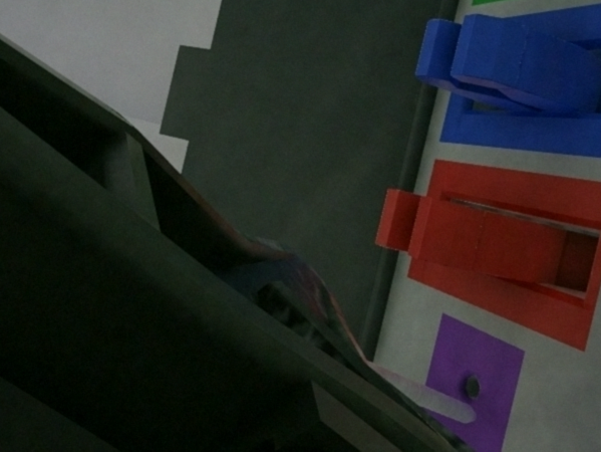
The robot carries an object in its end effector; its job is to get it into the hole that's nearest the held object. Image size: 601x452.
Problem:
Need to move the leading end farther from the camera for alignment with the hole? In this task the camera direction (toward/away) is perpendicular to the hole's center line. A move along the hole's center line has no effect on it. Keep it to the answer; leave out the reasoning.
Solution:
Yes
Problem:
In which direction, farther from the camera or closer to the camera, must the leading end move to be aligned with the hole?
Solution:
Farther
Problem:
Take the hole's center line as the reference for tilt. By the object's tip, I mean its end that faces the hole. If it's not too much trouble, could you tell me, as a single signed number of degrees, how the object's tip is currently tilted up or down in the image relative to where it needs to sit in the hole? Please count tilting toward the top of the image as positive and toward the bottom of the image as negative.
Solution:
-9°
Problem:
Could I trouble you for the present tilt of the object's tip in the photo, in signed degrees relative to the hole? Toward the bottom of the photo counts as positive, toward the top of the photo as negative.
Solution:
+9°
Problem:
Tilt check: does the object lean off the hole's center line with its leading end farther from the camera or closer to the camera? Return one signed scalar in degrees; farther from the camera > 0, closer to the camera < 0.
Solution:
20
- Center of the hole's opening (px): [467, 386]
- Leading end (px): [472, 416]
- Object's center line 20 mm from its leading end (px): [435, 401]
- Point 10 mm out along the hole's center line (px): [440, 383]
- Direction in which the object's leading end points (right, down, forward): [0.69, 0.42, 0.59]
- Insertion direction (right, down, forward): [0.91, 0.21, 0.37]
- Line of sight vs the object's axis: 28°
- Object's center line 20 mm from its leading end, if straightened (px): [413, 411]
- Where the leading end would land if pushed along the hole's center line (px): [487, 417]
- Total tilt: 22°
